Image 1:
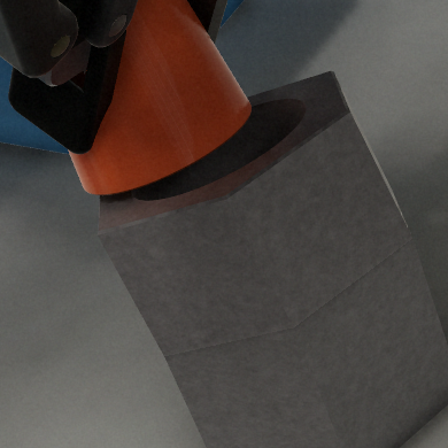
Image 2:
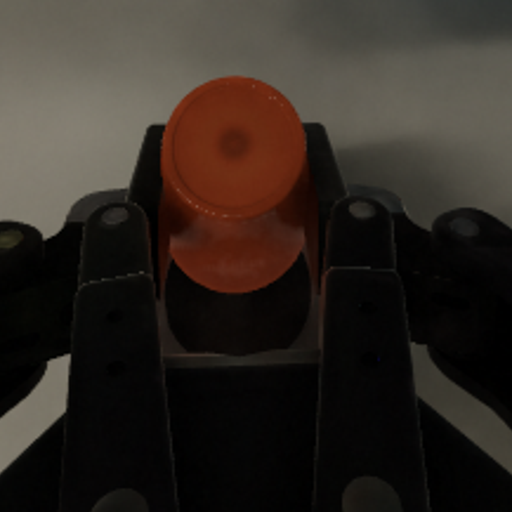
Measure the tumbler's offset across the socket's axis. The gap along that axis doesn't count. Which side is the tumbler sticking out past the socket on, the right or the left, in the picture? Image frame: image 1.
left

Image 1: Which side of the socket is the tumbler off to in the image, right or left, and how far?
Left, 9.6 mm

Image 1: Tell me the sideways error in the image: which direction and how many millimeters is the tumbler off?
Left, 9.6 mm

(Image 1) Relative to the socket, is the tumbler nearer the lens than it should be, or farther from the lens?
Farther
